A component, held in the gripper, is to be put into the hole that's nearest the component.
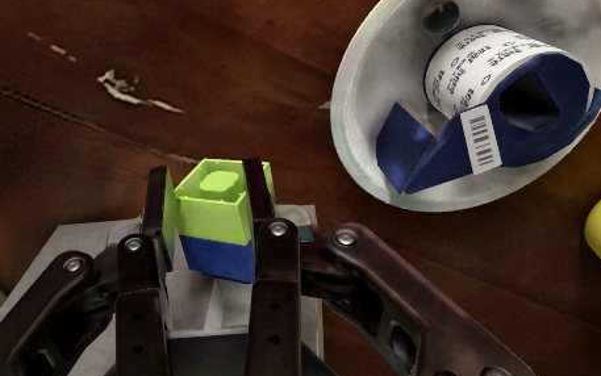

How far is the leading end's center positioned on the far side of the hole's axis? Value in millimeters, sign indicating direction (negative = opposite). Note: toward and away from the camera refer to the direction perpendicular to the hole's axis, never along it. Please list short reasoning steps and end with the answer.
Leading end at (237, 260), hole at (247, 305)
Gap along the axis ≈ 8.6 mm
Pushed straight in, it lands at (241, 275)
Its miss has a component of 30.7 px to the far side
Scale that way ≈ 1.6 px/mm
Offset = 30.7 / 1.6 = 19.2 mm
Final answer: 19.2
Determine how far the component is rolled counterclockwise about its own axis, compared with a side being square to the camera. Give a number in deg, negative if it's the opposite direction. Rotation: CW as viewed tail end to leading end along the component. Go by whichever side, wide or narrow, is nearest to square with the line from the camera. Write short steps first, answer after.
Across its leading end, its midline runs from (212, 255) to (265, 265)
Square to the camera, that would run from (208, 267) to (266, 254)
So it's rolled about 34° clockwise
Final answer: -34
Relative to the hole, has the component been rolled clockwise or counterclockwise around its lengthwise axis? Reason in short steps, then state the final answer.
Across its leading end, its midline runs from (212, 255) to (265, 265)
Matched to the hole, that would run from (209, 261) to (267, 259)
So it's rolled about 18° clockwise
Final answer: clockwise
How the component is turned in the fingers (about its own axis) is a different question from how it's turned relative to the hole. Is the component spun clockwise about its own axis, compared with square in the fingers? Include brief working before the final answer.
Across its leading end, its midline runs from (212, 255) to (265, 265)
Square in the fingers, that would run from (208, 265) to (267, 255)
So it's rolled about 29° clockwise
Final answer: yes
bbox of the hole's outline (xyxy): [201, 275, 289, 337]
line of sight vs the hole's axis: 45°
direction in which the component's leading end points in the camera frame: [0.23, 0.86, 0.46]
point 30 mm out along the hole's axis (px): (233, 250)
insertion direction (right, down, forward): [0.24, 0.85, 0.47]
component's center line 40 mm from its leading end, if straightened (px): (219, 186)
